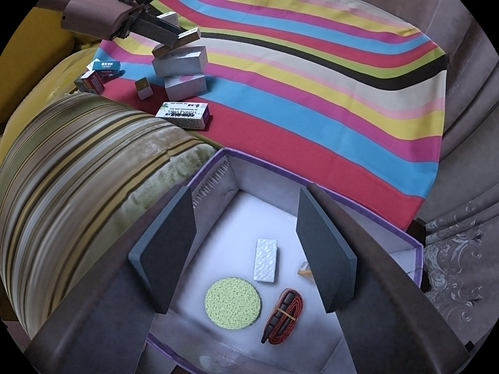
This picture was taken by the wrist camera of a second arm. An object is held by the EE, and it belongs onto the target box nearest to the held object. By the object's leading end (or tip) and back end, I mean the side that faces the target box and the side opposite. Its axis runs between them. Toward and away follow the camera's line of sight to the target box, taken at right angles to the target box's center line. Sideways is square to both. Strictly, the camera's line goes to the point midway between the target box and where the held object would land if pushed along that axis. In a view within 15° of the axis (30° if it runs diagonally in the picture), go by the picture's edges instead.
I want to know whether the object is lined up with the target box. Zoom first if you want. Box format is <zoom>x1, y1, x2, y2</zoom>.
<zoom>120, 10, 220, 110</zoom>
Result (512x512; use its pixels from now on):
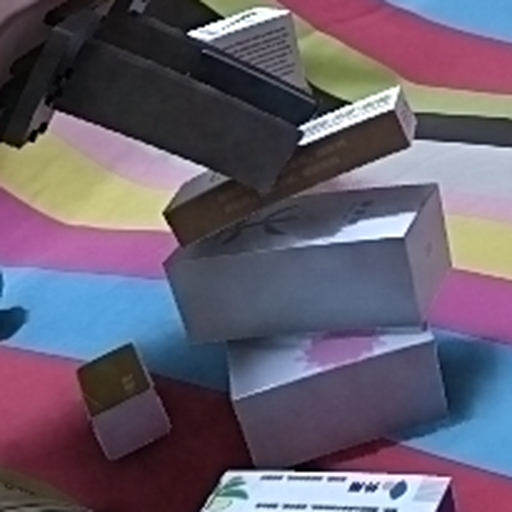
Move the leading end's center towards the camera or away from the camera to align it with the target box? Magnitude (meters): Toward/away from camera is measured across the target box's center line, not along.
Unclear from this view: probably between 0.0070 m towards and 0.0030 m away. A closer look or another angle would help.
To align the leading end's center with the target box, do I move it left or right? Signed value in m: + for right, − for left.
-0.0028
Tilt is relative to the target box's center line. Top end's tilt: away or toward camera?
away
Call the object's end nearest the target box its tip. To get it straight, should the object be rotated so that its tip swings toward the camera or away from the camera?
Away from the camera
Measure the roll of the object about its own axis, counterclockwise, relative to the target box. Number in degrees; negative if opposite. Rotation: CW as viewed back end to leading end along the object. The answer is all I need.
14
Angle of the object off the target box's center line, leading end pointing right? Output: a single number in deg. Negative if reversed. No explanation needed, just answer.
12
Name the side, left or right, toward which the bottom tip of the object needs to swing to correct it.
left
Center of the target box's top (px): [298, 218]
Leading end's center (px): [298, 181]
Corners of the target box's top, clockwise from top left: [212, 207], [439, 181], [402, 236], [159, 264]
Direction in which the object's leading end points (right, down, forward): [0.23, 0.43, 0.87]
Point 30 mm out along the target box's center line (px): [279, 138]
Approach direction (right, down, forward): [-0.01, 0.43, 0.90]
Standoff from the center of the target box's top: 0.0115 m
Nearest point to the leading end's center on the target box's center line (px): [291, 188]
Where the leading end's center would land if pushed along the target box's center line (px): [305, 211]
